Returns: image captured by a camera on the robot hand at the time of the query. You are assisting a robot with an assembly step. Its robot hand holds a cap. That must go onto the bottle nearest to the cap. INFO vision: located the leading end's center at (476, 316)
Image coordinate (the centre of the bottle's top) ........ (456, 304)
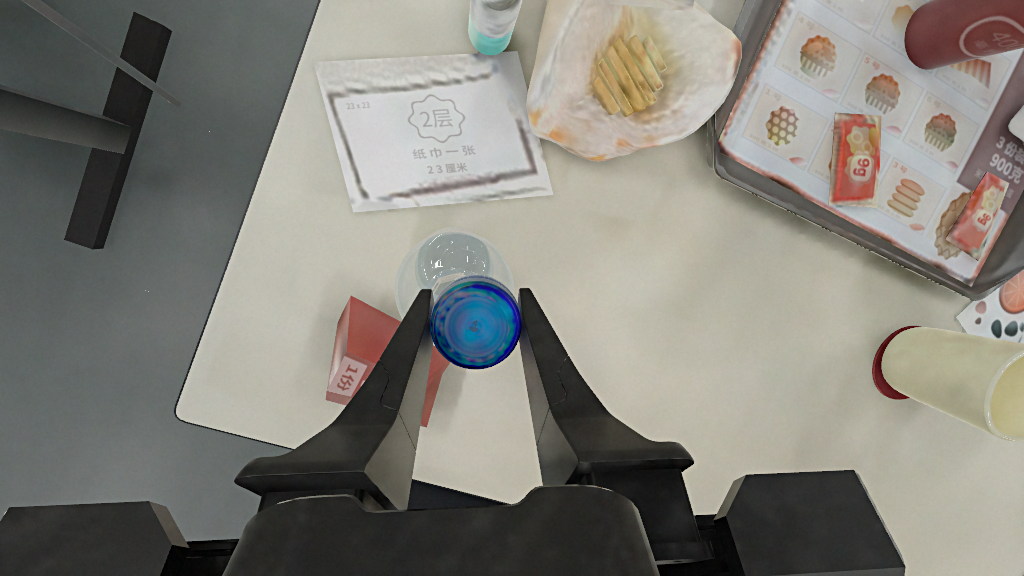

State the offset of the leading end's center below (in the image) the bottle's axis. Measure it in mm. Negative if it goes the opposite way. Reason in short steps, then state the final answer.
Leading end at (476, 316), bottle at (456, 304)
Gap along the axis ≈ 37.4 mm
Pushed straight on, it lands at (471, 297)
Its miss has a component of 6.4 px up in the image
Scale that way ≈ 2.09 px/mm
Offset = 6.4 / 2.09 = 3.1 mm
=> -3.1
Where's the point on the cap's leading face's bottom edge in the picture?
(477, 357)
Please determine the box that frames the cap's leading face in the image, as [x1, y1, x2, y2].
[433, 274, 518, 357]
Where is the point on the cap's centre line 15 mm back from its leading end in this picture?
(476, 327)
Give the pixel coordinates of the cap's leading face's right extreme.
(518, 315)
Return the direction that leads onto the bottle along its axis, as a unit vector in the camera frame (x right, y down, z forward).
[-0.14, -0.17, 0.98]
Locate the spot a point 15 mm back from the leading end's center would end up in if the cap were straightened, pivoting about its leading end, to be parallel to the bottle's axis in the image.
(479, 326)
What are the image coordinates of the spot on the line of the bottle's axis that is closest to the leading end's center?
(457, 325)
